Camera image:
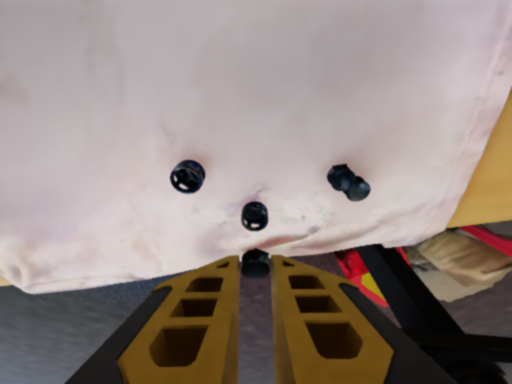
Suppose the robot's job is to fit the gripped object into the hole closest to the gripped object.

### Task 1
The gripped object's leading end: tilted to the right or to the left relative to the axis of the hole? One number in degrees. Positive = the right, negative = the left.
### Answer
0
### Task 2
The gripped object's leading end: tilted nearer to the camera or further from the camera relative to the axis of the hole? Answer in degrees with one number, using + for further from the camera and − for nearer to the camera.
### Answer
-1
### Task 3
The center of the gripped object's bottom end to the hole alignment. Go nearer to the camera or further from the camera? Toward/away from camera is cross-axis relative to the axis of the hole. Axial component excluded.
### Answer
nearer
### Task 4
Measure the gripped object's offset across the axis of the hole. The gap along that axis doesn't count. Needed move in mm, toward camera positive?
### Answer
1.7 mm
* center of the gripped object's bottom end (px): (255, 258)
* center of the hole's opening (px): (254, 221)
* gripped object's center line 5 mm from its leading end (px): (255, 267)
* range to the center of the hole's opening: 11.5 cm
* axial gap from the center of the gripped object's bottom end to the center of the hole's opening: 25.1 mm
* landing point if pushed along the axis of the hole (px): (255, 224)
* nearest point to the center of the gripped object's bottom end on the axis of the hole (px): (254, 255)
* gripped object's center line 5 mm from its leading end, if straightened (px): (255, 267)
